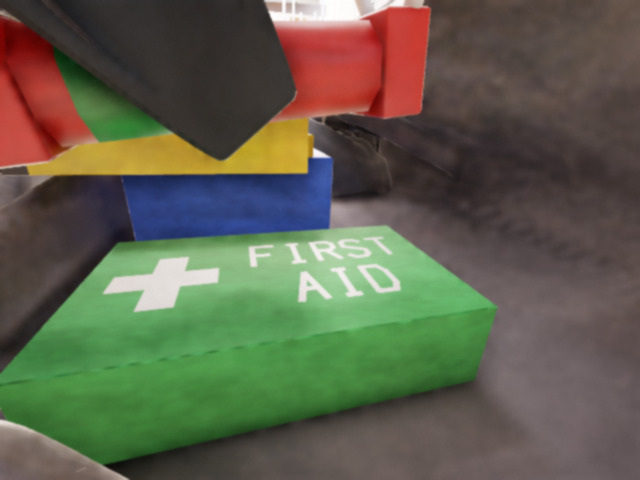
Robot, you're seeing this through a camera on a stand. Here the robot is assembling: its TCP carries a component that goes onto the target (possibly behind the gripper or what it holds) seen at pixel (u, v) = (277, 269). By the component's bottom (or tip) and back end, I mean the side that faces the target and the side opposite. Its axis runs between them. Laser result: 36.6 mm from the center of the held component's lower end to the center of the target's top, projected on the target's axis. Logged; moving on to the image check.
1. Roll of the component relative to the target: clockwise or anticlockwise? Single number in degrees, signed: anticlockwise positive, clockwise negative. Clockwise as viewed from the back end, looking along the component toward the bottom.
8
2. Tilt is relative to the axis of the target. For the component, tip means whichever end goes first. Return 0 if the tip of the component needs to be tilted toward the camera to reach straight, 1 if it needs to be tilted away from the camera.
0
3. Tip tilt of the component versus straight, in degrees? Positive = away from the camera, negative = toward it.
+5°
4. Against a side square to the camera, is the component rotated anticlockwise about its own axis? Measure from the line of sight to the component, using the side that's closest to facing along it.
Yes
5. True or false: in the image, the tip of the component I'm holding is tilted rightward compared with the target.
True
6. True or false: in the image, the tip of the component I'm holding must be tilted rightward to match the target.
False
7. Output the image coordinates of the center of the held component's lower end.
(237, 131)
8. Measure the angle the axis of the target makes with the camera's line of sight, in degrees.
62°
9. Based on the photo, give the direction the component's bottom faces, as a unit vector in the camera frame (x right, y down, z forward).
[0.06, 0.87, 0.48]
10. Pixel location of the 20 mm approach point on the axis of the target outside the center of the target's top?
(275, 200)
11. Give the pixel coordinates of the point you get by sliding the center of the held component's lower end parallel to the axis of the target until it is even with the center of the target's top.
(247, 268)
